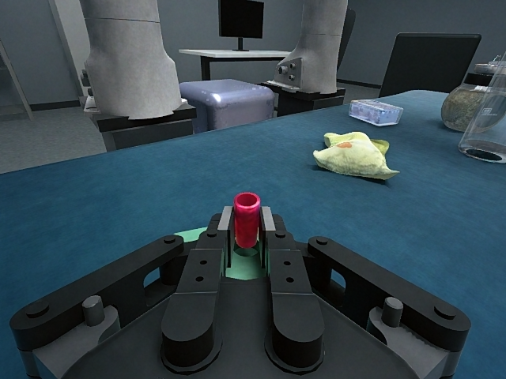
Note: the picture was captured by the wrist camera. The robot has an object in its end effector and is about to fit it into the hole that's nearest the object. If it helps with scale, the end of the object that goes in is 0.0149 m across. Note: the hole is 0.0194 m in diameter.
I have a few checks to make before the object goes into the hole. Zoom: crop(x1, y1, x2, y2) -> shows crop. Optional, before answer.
crop(190, 180, 290, 280)
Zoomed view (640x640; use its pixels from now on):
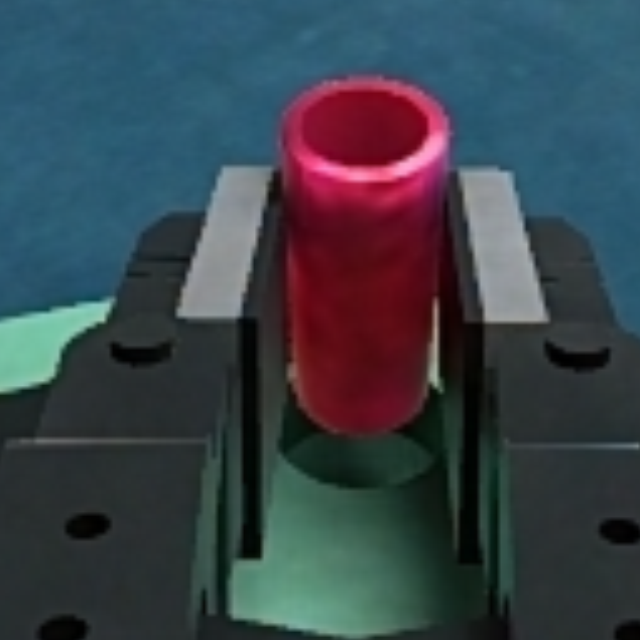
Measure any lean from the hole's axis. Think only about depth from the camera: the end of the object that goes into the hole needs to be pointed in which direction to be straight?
Toward the camera
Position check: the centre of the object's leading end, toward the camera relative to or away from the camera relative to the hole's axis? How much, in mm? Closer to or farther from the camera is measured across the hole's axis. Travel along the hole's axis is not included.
away, 2.8 mm
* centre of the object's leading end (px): [361, 387]
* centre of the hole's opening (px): [360, 420]
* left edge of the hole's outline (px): [269, 417]
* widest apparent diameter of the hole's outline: 182 px
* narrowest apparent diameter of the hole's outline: 131 px
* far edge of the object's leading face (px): [363, 339]
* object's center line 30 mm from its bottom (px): [364, 172]
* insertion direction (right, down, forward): [-0.04, 0.85, 0.52]
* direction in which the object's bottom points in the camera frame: [-0.02, 0.82, 0.58]
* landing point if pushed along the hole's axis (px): [361, 401]
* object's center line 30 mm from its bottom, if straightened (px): [369, 160]
